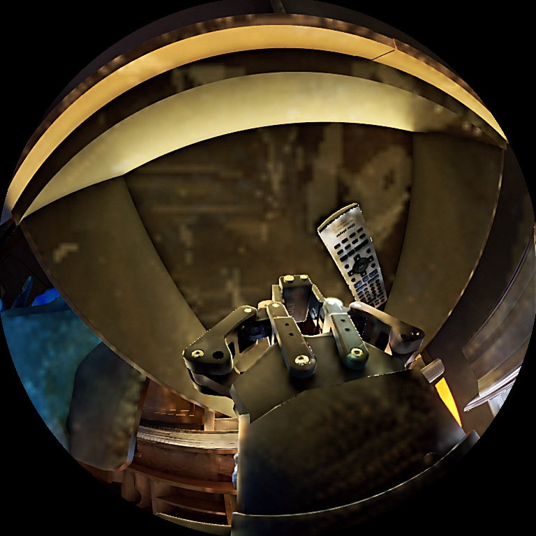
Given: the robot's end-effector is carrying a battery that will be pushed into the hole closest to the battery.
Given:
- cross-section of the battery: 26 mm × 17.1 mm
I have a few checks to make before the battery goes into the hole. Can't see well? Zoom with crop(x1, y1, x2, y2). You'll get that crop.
crop(250, 270, 350, 370)
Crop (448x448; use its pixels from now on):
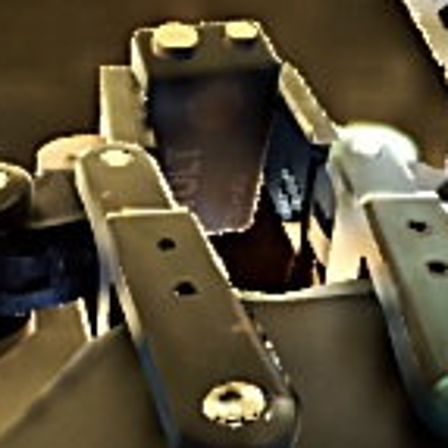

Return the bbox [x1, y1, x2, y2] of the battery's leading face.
[122, 179, 252, 246]

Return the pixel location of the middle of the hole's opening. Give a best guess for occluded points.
(256, 278)

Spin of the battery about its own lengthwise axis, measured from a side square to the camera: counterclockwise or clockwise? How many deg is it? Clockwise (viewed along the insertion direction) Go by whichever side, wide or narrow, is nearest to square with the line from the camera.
19 deg counterclockwise

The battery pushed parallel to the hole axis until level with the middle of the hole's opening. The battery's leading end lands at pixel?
(178, 261)

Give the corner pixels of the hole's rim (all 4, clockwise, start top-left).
(190, 255), (299, 239), (322, 301), (208, 319)

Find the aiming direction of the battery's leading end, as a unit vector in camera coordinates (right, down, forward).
[-0.01, 0.85, 0.52]

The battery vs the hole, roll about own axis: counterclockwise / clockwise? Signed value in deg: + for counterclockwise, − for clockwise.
1

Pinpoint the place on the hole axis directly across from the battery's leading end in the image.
(269, 229)

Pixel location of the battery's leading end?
(186, 211)

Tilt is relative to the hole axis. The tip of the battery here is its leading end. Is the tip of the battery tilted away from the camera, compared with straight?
No
